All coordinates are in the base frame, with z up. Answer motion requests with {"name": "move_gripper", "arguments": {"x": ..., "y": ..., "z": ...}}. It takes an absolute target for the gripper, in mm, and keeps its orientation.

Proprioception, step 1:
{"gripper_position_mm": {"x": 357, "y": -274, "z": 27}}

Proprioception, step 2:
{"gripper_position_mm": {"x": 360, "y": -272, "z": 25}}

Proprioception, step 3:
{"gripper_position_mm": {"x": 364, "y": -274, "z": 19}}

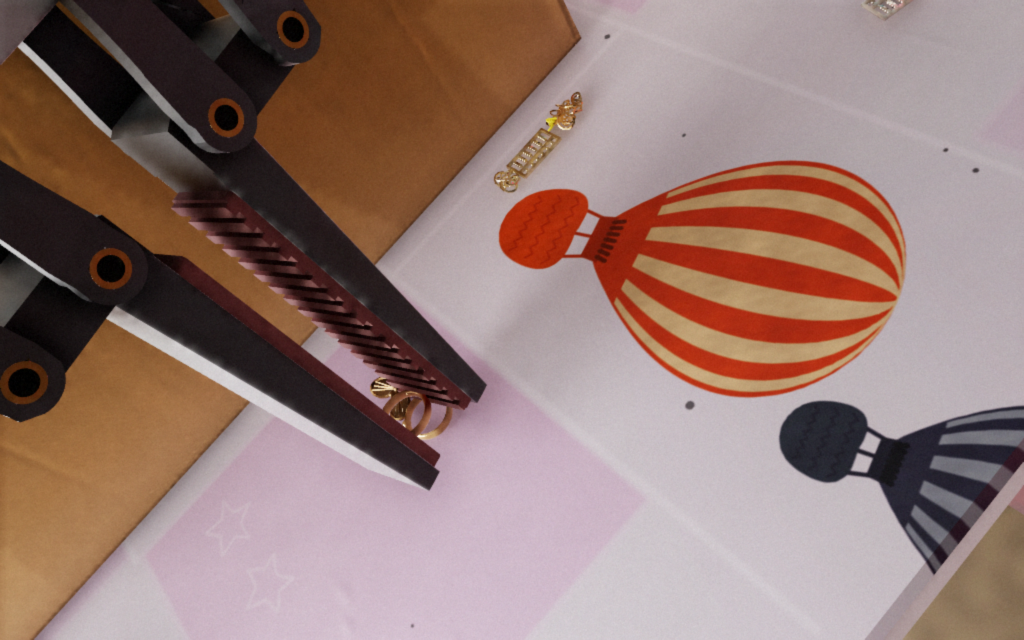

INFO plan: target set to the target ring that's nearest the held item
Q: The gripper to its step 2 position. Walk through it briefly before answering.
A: Now at {"x": 364, "y": -274, "z": 19}
Move by {"x": -4, "y": 2, "z": 6}
x: 364 - 4 = 360
y: -274 + 2 = -272
z: 19 + 6 = 25
=> {"name": "move_gripper", "arguments": {"x": 360, "y": -272, "z": 25}}
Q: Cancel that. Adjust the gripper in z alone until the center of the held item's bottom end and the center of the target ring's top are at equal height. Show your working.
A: Now at {"x": 364, "y": -274, "z": 19}
Move by {"x": 0, "y": 0, "z": -11}
x: 364 + 0 = 364
y: -274 + 0 = -274
z: 19 - 11 = 8
=> {"name": "move_gripper", "arguments": {"x": 364, "y": -274, "z": 8}}
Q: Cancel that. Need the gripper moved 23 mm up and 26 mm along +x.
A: {"name": "move_gripper", "arguments": {"x": 390, "y": -274, "z": 42}}
